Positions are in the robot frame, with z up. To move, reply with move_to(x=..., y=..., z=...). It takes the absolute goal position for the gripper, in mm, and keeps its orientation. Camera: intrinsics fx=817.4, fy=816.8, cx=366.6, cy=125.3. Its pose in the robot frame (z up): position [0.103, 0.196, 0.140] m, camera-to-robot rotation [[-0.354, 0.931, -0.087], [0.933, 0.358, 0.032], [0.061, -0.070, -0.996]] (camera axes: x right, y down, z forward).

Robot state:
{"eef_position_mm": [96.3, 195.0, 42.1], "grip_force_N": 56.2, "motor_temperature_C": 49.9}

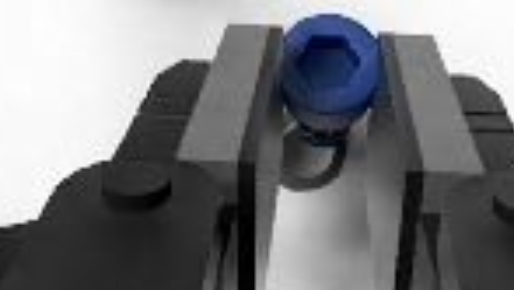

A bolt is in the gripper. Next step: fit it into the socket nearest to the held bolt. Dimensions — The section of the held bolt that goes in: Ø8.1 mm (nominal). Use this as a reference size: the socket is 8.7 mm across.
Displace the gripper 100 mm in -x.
move_to(x=-3.7, y=195.0, z=42.1)
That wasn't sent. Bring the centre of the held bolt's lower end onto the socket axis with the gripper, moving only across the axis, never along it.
move_to(x=101.0, y=193.8, z=42.1)
